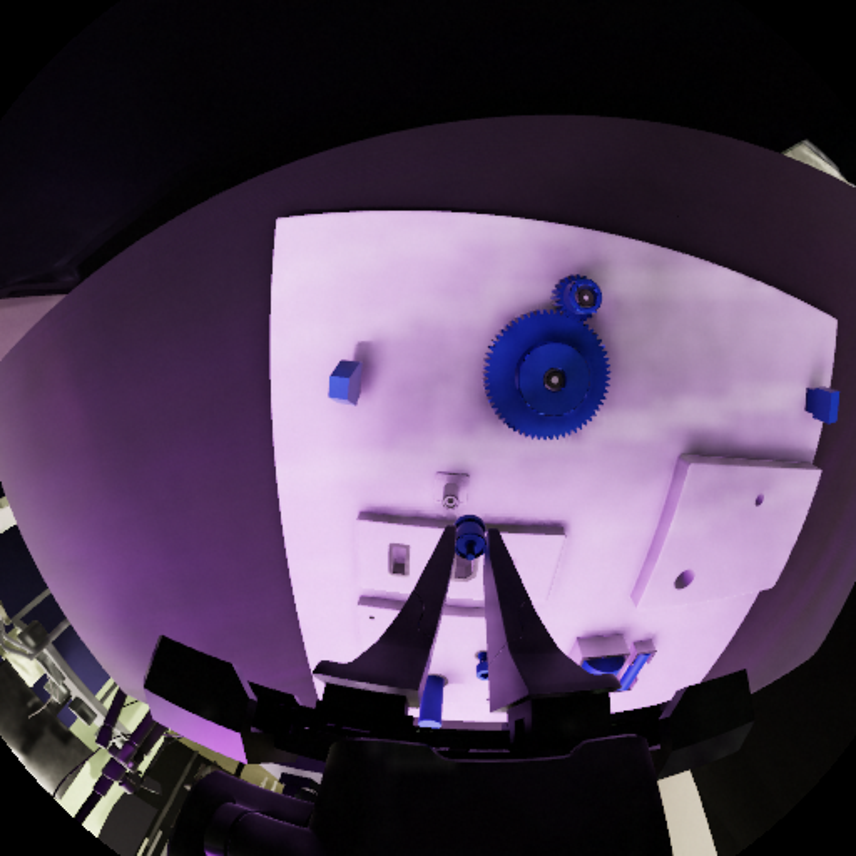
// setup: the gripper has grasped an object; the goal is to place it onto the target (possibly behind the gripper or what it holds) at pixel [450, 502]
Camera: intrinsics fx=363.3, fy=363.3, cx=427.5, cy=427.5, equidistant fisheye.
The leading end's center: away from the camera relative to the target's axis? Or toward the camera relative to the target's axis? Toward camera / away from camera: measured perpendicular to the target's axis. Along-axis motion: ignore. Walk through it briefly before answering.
Leading end at [469, 527], target at [450, 502]
Gap along the axis ≈ 19.3 mm
Pushed straight on, it lands at [468, 507]
Its miss has a component of 4.4 px away from the camera
Scale that way ≈ 1.79 px/mm
Offset = 4.4 / 1.79 = 2.5 mm
Answer: Away
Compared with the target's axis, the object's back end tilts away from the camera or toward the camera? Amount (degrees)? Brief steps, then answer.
If it were straight, the object would be seen about 32° from end-on
It's seen about 32° from end-on
Its back end leans 32 - 32 = 0°
Answer: 0 degrees
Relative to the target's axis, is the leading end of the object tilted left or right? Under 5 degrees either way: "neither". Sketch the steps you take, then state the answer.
Leading end at [469, 527]
20 mm back along its center line: [470, 554]
If it were straight, that would be at [469, 553]
The difference has a component of 0.9 px right
At about 2.53 px/mm, that's 0.9 / 2.53 = 0.4 mm
Its back end leans asin(0.4 / 20) = 1° that way, so its leading end points left
Answer: neither
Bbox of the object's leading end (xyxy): [452, 513, 485, 541]
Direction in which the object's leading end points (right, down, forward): [0.07, -0.28, 0.96]
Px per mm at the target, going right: 2.0
